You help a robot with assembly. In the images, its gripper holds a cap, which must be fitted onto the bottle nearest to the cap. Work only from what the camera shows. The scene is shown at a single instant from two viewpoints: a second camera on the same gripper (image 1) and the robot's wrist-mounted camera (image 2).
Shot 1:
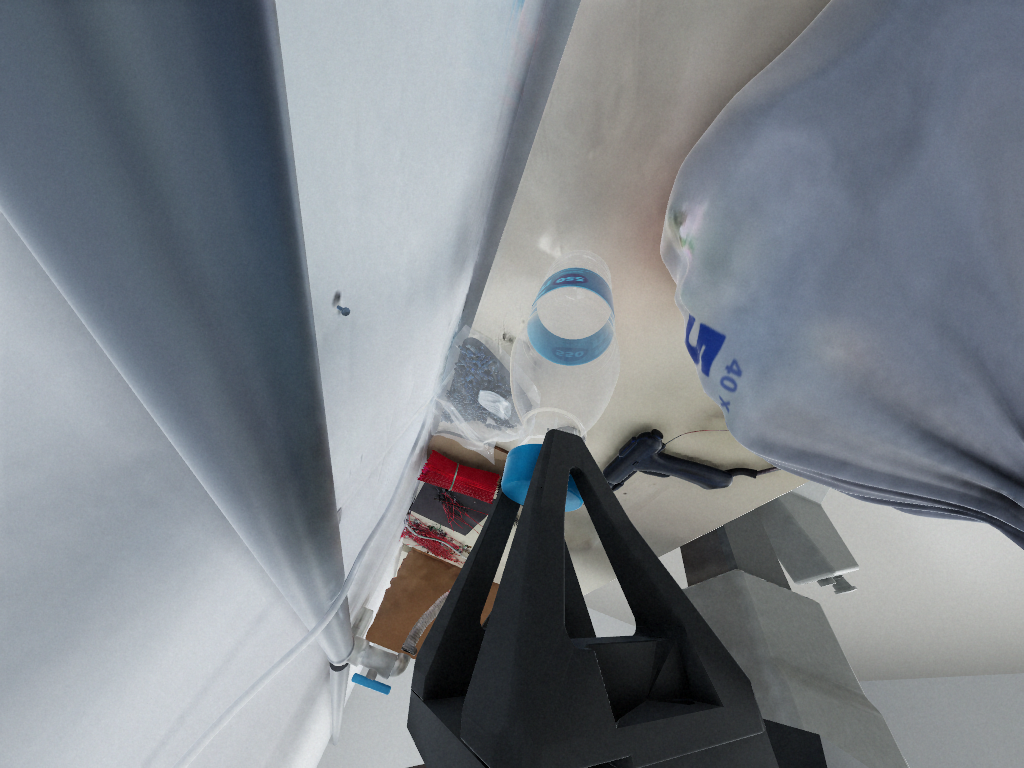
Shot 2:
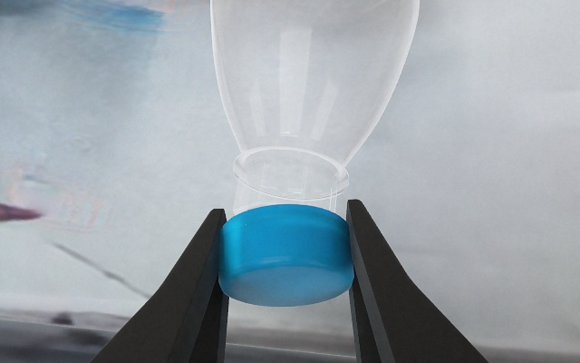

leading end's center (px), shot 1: (546, 463)
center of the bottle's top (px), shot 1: (547, 456)
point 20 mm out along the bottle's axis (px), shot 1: (540, 499)
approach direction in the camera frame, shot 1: [0.23, -0.60, 0.77]
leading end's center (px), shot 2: (285, 234)
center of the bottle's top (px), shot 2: (284, 221)
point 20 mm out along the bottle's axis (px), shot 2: (273, 300)
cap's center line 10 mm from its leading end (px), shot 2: (286, 271)
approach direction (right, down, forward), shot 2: [0.13, -0.91, 0.40]
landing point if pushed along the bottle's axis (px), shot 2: (286, 221)
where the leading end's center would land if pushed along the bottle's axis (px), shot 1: (547, 457)
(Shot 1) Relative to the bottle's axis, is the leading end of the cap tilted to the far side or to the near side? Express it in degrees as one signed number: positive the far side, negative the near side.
-11.6
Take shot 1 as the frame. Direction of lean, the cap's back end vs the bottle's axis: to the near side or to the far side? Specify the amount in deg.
far side, 11.6 deg
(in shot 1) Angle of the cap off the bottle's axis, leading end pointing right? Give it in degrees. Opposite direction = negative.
-1.4
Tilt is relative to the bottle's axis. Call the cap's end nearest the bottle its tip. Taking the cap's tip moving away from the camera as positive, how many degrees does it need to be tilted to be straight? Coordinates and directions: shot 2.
-7.8°
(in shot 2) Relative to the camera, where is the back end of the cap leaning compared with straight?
Toward the camera
